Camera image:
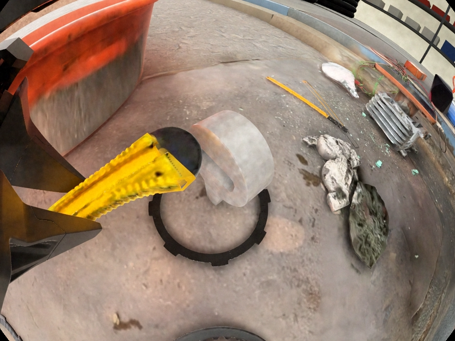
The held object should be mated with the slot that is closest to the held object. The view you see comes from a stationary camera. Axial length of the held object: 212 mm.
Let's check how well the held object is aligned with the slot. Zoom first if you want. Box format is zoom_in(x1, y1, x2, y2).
zoom_in(40, 10, 260, 230)
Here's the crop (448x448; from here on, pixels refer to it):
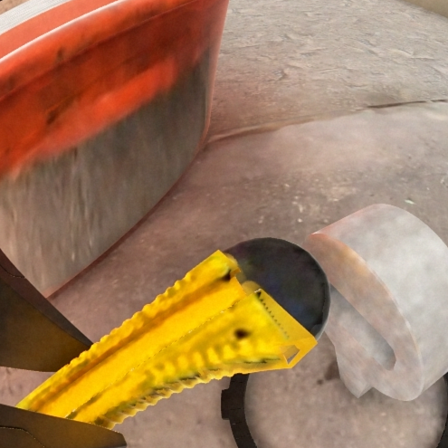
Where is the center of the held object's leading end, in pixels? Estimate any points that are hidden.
(319, 267)
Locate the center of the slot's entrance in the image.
(353, 322)
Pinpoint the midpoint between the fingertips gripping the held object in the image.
(99, 398)
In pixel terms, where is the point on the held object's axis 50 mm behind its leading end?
(182, 349)
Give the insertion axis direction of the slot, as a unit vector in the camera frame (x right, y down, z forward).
[0.74, -0.52, 0.42]
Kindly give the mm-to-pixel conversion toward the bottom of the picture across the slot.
2.8
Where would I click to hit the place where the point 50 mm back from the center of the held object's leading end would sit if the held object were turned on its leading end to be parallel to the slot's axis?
(182, 351)
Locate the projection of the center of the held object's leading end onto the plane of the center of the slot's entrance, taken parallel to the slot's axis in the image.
(330, 261)
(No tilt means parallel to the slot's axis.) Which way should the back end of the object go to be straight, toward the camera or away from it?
Toward the camera, by 6°.
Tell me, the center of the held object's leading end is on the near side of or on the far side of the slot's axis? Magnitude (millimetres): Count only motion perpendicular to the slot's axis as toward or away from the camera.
Near side, 11.4 mm
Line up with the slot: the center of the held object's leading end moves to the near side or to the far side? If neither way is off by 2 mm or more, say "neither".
Far side
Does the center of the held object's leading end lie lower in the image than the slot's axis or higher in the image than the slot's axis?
Higher
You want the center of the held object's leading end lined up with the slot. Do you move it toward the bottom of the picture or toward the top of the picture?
Down
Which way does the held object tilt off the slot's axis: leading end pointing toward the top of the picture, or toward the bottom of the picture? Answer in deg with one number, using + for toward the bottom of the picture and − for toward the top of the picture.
1
